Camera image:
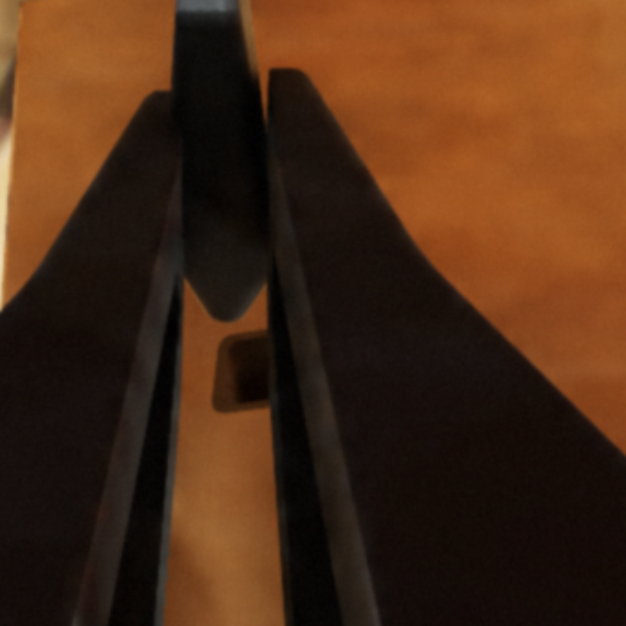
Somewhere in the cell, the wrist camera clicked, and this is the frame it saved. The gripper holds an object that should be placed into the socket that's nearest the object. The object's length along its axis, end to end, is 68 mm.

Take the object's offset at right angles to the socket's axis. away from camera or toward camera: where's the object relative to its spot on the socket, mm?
toward camera, 3.8 mm
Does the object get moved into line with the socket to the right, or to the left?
right
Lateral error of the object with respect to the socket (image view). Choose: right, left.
Left
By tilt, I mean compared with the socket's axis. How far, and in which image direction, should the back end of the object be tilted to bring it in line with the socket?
3° to the left
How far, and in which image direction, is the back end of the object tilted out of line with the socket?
3° to the right
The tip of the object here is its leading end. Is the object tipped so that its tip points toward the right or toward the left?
Its tip points toward the left.
